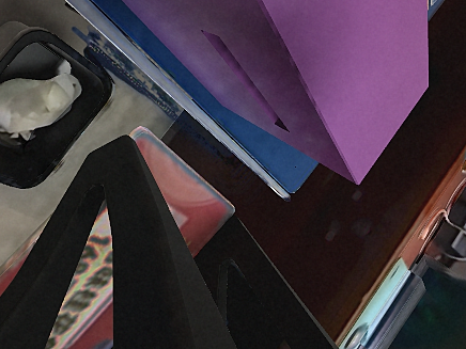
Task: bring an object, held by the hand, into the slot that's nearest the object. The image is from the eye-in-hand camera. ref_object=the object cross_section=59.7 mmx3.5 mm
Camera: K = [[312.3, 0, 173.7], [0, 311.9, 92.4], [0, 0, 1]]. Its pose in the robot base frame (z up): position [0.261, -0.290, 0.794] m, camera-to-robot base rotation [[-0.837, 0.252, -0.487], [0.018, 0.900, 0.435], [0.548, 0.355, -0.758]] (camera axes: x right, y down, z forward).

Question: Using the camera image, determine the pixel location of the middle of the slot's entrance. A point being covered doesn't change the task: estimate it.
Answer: (252, 89)

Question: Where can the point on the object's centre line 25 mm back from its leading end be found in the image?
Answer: (144, 228)

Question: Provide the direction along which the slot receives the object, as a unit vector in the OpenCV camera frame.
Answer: [0.61, -0.78, 0.08]

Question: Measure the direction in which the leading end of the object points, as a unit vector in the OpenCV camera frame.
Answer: [0.70, -0.71, 0.08]

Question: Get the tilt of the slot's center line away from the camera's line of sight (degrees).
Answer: 77

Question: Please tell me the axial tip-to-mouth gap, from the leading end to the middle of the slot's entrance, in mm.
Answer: 35

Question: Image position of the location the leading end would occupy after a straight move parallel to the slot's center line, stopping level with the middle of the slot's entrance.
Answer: (258, 91)

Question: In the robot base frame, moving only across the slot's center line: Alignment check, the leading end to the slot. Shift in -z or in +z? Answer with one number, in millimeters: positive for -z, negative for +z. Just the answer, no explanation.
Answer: 3

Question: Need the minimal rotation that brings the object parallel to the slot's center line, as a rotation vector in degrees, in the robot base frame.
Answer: [3, -3, 5]

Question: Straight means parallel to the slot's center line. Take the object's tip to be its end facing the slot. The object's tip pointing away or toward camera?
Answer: away

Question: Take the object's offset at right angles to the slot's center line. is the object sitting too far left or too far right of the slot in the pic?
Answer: too far right

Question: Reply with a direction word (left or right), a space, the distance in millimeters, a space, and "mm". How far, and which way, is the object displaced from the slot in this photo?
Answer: right 2 mm

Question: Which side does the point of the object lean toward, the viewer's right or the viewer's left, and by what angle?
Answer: The viewer's right, 6°

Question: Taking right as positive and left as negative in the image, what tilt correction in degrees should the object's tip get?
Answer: -6°

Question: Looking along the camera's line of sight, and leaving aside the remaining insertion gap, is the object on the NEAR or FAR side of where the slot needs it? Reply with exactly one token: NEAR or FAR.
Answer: NEAR

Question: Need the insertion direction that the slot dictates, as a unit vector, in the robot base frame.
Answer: [-0.75, -0.66, 0.00]

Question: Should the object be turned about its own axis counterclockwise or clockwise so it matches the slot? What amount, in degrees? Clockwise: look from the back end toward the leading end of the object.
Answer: 5° clockwise

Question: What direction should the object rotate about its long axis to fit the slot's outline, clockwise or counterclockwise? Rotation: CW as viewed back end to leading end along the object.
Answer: clockwise
